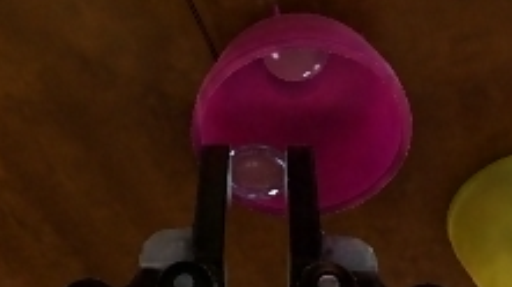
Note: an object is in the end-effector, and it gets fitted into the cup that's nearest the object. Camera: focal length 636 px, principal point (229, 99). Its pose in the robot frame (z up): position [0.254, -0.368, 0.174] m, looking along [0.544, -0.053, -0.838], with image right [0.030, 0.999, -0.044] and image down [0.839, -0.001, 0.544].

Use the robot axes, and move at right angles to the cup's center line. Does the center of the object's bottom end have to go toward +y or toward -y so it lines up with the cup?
+y
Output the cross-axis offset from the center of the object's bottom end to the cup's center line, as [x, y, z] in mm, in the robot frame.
[-7.1, 11.9, 0.0]
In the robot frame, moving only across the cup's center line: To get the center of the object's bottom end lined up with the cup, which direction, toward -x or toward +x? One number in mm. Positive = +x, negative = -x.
-7.1
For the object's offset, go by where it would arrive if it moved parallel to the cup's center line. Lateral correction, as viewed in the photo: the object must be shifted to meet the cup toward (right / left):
Right
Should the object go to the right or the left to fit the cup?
It should go to the right.
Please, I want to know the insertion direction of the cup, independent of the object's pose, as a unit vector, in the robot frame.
[0.00, 0.00, -1.00]
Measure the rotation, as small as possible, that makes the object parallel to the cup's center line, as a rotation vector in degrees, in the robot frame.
[1, -5, 0]
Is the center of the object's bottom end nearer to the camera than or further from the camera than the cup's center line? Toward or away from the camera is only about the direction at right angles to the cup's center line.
further
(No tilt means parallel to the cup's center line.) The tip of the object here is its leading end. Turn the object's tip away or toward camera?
away
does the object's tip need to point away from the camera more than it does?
yes
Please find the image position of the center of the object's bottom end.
(256, 164)
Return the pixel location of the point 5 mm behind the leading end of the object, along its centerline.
(256, 177)
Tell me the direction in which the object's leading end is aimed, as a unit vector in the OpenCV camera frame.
[0.03, -0.62, 0.78]
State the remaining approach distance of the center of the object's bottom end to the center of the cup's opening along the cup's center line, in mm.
2.1 mm
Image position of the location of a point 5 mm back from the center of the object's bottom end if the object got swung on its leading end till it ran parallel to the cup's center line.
(256, 176)
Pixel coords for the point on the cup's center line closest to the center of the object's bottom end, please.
(300, 143)
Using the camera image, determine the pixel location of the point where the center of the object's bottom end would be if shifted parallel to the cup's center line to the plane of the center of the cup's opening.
(256, 159)
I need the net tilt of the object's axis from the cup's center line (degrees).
5.3°
